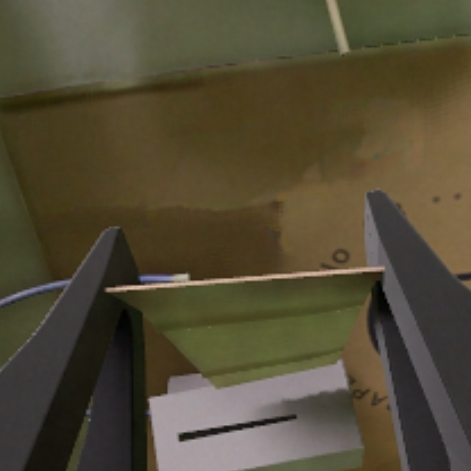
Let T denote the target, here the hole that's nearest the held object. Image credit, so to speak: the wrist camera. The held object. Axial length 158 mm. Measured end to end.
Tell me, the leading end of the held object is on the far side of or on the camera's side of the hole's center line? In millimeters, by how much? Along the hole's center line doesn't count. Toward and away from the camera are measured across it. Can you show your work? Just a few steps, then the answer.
Leading end at [276, 375], hole at [236, 426]
Gap along the axis ≈ 22.5 mm
Pushed straight in, it lands at [280, 396]
Its miss has a component of 16.1 px away from the camera
Scale that way ≈ 2.4 px/mm
Offset = 16.1 / 2.4 = 6.7 mm
=> 6.7 mm to the far side

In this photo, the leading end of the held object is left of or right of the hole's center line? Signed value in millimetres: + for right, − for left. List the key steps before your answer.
Leading end at [276, 375], hole at [236, 426]
Gap along the axis ≈ 22.5 mm
Pushed straight in, it lands at [280, 396]
Its miss has a component of 50.6 px right
Scale that way ≈ 2.55 px/mm
Offset = 50.6 / 2.55 = 19.8 mm
=> 19.8

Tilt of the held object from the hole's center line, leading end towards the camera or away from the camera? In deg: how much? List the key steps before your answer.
Leading end at [276, 375]
50 mm back along its center line: [270, 358]
If it were straight, that would be at [264, 316]
The difference has a component of 40.0 px towards the camera
At about 3.0 px/mm, that's 40.0 / 3.0 = 13.3 mm
Its back end leans asin(13.3 / 50) = 15° that way, so its leading end points away from the camera
=> 15° away
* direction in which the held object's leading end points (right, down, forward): [0.12, 0.09, 0.99]
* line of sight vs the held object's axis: 6°
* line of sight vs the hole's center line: 19°
